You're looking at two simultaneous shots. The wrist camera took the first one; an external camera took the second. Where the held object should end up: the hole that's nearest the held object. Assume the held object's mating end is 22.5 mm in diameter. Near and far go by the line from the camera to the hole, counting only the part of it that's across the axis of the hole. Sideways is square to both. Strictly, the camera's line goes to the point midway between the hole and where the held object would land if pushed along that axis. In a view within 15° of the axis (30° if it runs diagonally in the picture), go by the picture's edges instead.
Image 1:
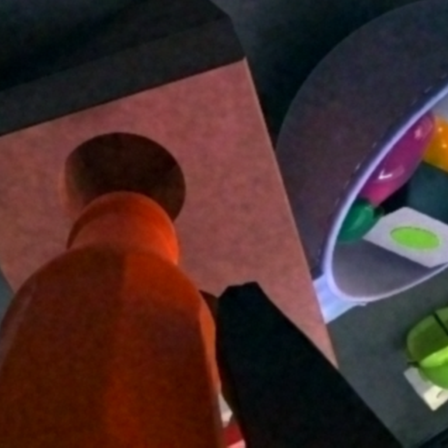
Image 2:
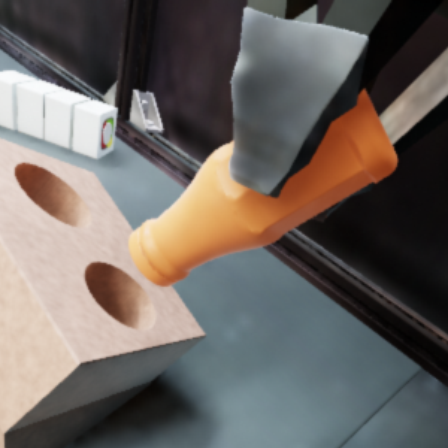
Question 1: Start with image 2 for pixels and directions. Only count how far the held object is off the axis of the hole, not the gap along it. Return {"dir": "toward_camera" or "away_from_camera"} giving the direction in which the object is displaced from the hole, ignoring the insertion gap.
{"dir": "toward_camera"}
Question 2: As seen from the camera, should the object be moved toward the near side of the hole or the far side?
far
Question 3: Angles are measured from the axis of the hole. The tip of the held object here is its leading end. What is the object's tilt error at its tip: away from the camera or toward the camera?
The tip is off by 10° away from the camera.
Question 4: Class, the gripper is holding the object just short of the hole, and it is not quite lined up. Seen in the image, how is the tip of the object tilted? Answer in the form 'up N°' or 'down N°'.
up 9°
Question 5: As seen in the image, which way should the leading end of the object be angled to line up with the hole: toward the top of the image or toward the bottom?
bottom
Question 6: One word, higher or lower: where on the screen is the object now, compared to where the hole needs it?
higher
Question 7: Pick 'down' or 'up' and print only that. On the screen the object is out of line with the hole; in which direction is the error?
up
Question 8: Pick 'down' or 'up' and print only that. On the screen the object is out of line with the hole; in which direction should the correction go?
down
